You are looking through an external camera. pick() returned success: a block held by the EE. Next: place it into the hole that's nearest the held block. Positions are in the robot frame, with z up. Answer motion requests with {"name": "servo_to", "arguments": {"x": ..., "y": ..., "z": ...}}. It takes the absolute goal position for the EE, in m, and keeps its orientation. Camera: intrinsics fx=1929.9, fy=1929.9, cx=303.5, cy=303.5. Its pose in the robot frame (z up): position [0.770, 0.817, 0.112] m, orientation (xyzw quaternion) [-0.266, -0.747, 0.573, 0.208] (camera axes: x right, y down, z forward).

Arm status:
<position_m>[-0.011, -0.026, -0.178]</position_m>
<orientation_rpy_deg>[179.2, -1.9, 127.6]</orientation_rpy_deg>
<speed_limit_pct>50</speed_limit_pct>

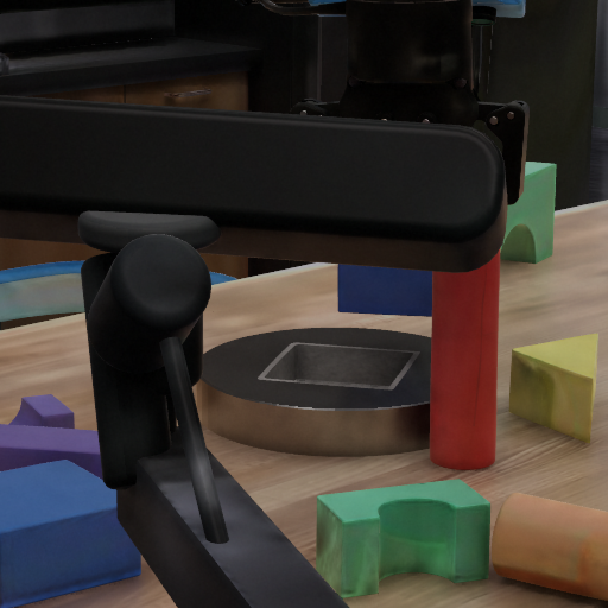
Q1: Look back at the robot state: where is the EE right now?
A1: [-0.011, -0.026, -0.178]
